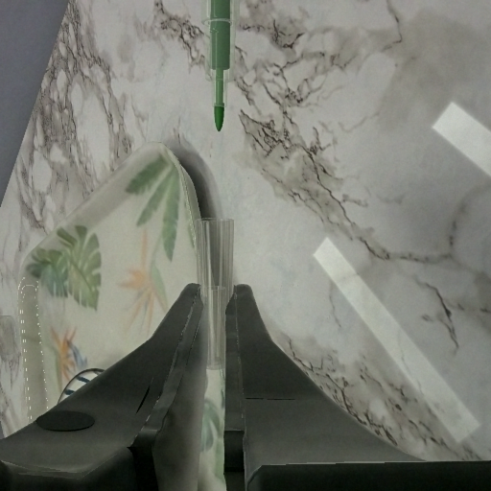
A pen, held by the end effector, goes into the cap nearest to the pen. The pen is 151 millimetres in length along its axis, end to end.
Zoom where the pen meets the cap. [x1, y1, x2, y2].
[80, 40, 320, 280]
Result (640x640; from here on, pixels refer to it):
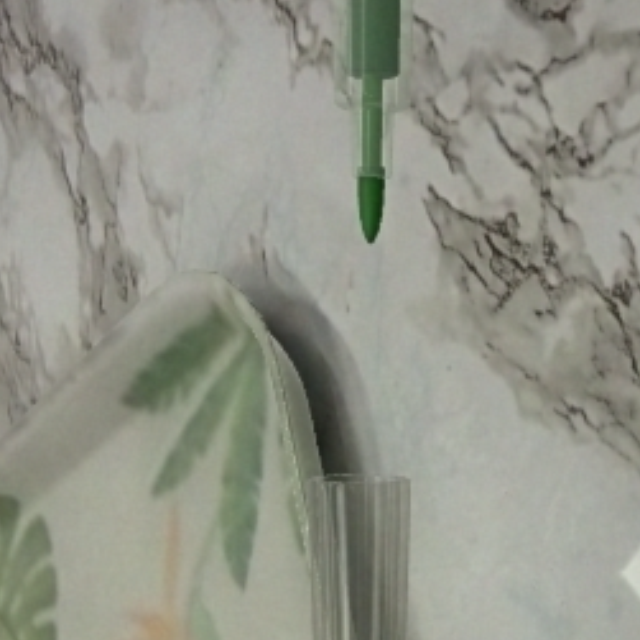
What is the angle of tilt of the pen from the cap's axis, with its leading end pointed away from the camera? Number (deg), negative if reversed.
0
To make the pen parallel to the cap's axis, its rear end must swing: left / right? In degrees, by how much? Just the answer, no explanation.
1° left
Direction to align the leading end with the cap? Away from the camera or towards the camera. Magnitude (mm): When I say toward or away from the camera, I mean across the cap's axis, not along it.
Unclear from this view: somewhere between 5.0 mm towards and 9.0 mm away. A closer look or another angle would help.
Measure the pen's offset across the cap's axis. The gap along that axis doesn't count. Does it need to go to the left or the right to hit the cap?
left
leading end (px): (370, 244)
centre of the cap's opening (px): (359, 479)
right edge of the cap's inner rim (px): (401, 479)
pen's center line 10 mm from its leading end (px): (371, 138)
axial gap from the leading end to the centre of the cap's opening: 23.2 mm
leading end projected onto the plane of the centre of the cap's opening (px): (370, 481)
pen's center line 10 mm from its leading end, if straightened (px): (370, 138)
